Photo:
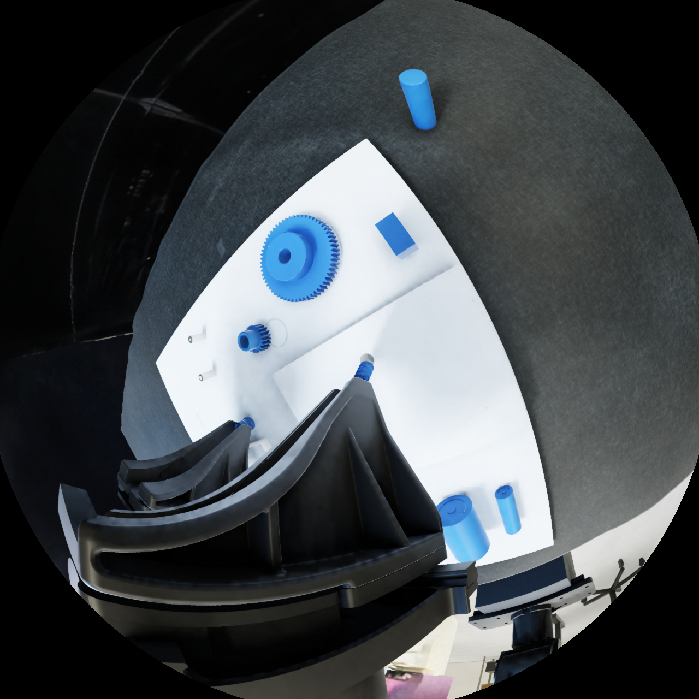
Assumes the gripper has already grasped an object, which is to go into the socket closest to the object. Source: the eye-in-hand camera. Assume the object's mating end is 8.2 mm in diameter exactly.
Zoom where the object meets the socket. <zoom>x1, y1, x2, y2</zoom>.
<zoom>310, 320, 410, 420</zoom>
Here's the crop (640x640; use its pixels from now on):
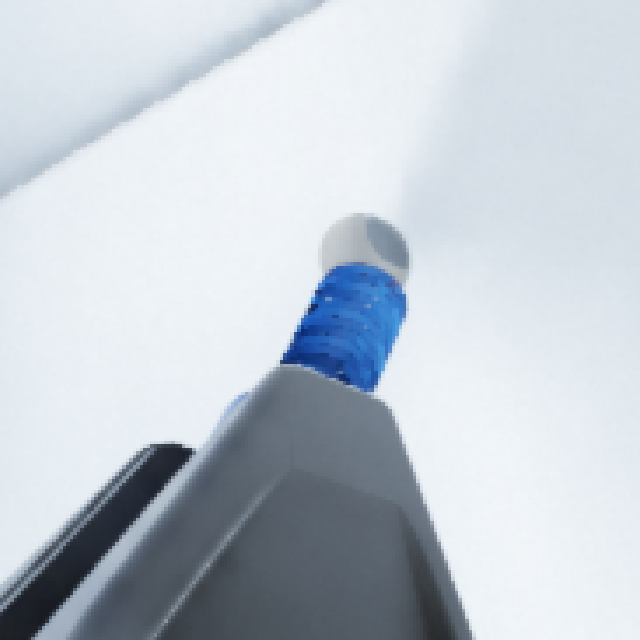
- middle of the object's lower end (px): [363, 297]
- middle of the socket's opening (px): [364, 260]
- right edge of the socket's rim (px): [409, 265]
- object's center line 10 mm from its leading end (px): [332, 366]
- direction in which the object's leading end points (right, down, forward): [0.32, -0.53, 0.79]
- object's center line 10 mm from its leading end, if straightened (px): [325, 330]
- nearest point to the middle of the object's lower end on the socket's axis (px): [328, 288]
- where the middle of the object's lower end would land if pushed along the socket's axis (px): [397, 269]
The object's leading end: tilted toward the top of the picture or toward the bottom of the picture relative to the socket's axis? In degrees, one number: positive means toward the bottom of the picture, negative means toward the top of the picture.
-20
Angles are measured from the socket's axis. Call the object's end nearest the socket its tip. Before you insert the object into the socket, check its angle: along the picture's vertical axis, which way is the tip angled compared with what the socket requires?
Up
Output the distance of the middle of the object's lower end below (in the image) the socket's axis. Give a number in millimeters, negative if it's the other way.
1
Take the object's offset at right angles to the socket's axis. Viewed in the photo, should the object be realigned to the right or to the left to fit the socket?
Left
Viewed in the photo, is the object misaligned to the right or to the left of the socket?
Right
